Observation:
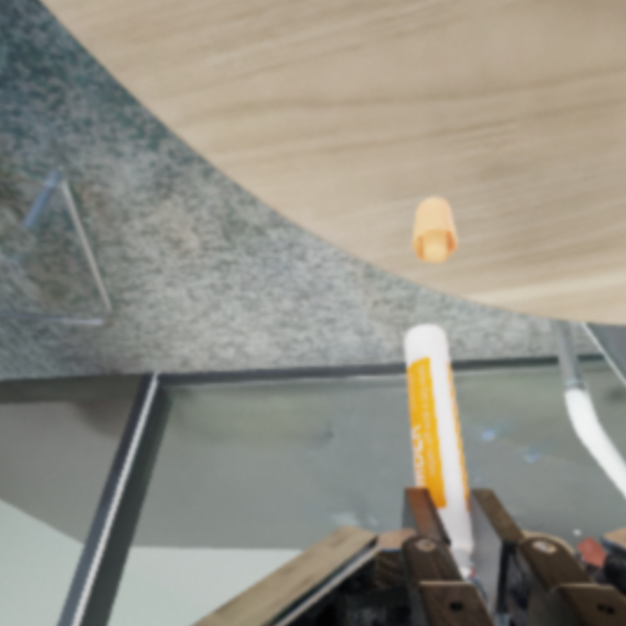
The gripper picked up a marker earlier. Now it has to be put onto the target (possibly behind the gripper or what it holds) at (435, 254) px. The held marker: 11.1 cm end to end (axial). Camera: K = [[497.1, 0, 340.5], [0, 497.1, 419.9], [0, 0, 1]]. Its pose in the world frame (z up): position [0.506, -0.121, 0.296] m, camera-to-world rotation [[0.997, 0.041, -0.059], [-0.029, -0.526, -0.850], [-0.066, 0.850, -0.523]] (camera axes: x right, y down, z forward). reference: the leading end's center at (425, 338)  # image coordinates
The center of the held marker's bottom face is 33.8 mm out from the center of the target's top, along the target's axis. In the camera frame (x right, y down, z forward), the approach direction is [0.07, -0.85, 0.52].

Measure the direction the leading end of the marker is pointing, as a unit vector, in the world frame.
[-0.06, -0.02, -1.00]
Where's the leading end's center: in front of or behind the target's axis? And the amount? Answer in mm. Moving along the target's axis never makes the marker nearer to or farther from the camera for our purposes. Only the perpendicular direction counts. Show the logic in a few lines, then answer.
Leading end at (425, 338), target at (435, 254)
Gap along the axis ≈ 33.8 mm
Pushed straight on, it lands at (423, 281)
Its miss has a component of 26.0 px away from the viewer
Scale that way ≈ 1.76 px/mm
Offset = 26.0 / 1.76 = 14.8 mm
Final answer: Behind, 14.8 mm
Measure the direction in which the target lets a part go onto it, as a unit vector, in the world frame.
[0.00, 0.00, -1.00]
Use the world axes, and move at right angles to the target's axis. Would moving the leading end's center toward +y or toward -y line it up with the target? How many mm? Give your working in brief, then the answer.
Move to the right ≈ 5.7 mm, along [0.99, 0.15, 0.00]
Move away from the viewer ≈ -14.8 mm, along [0.15, -0.99, 0.00]
y: 5.7 × 0.15 + -14.8 × -0.99 = 15.5 mm
Final answer: +y, 15.5 mm
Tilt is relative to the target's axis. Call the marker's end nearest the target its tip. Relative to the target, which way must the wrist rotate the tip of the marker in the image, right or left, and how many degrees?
Right, 4 degrees
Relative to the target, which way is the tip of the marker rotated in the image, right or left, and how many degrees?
Left, 4 degrees
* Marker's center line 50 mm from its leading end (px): (436, 440)
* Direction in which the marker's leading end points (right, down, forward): [0.01, -0.84, 0.54]
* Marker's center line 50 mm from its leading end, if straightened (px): (428, 441)
